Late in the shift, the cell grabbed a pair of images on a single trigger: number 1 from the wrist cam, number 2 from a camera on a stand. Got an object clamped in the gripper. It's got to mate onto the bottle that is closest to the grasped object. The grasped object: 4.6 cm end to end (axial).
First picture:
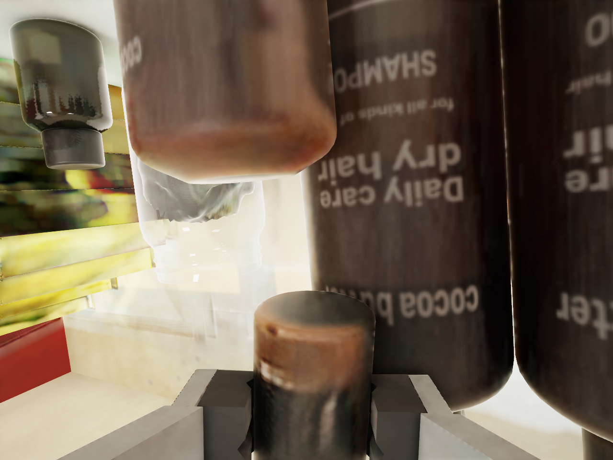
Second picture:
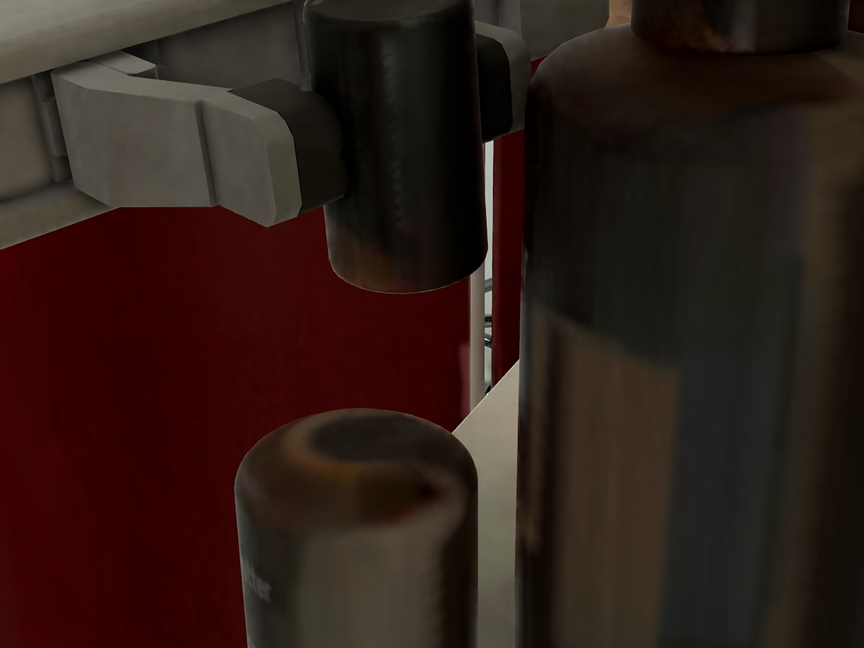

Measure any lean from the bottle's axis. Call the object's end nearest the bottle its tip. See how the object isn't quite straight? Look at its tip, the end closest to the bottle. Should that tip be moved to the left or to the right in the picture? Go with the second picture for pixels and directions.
Left

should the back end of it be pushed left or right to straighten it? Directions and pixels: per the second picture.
right

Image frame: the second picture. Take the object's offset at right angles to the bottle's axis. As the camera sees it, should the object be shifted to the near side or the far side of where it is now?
the near side

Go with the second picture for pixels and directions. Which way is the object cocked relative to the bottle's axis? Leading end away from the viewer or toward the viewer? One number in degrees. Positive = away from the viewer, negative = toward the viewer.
7

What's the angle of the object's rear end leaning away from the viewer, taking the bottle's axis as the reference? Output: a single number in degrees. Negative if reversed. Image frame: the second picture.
-7
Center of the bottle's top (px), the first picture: (243,179)
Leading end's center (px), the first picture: (314,307)
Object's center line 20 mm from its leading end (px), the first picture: (311,389)
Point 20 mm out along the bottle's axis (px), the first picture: (253,268)
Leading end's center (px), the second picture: (409,258)
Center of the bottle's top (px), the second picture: (355,437)
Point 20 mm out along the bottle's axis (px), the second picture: (352,332)
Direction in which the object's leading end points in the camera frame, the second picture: [0.06, 0.86, 0.51]
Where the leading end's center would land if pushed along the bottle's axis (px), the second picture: (411,415)
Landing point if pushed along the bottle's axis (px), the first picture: (301,173)
